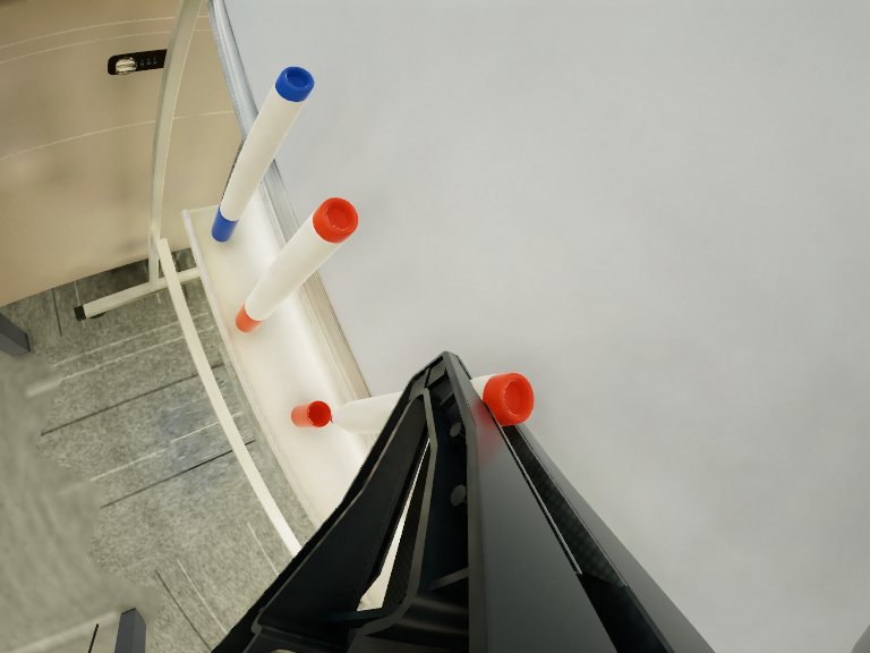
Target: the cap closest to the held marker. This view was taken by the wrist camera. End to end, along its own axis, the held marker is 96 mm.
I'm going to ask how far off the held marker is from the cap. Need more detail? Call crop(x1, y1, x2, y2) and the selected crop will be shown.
crop(270, 360, 390, 480)
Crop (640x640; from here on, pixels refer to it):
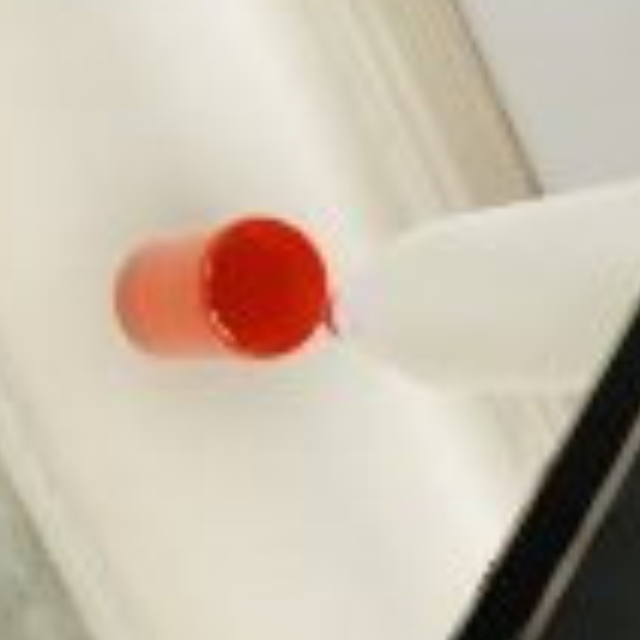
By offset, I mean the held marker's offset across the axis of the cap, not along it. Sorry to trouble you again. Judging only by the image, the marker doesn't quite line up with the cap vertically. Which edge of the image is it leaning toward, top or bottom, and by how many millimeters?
Bottom, 2.5 mm
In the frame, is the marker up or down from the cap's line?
It's down from the line in the frame.
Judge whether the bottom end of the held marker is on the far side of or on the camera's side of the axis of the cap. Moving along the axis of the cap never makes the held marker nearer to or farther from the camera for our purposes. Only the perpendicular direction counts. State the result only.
far side
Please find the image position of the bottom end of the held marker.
(331, 315)
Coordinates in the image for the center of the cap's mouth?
(265, 287)
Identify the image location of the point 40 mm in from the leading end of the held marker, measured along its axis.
(585, 291)
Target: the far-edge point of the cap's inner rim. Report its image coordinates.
(321, 281)
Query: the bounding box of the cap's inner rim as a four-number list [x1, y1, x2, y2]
[208, 226, 321, 348]
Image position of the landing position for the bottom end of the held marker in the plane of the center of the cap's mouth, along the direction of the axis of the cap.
(312, 317)
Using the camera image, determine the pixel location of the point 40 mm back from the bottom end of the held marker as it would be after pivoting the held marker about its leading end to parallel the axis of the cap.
(599, 290)
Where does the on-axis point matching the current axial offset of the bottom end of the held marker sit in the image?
(283, 285)
